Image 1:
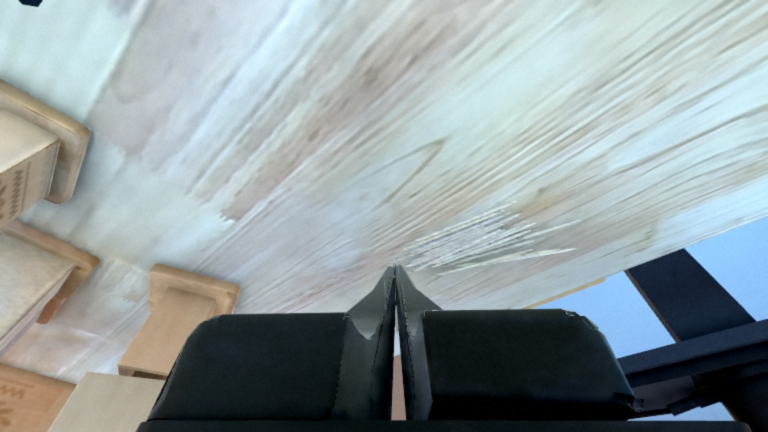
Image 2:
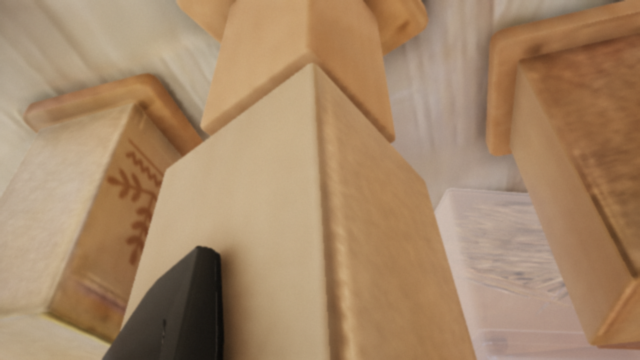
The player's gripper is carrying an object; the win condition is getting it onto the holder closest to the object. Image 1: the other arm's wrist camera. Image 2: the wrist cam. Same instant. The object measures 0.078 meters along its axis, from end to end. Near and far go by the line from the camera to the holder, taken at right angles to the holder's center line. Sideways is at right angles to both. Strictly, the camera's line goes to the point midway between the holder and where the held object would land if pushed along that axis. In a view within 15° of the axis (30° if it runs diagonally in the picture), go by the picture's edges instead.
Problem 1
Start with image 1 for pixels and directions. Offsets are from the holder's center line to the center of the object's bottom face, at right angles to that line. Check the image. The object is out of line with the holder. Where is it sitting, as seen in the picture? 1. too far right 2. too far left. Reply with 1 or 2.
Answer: 2
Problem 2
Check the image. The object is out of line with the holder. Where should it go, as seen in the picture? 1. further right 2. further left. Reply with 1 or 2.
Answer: 1
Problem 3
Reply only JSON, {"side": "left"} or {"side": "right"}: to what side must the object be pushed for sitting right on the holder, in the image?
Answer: {"side": "right"}
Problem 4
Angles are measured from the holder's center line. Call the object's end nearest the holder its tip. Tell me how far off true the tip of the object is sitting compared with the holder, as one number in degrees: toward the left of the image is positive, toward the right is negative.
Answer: 4°
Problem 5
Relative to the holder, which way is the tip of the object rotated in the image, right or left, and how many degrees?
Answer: Left, 4 degrees
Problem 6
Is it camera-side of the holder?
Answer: No.
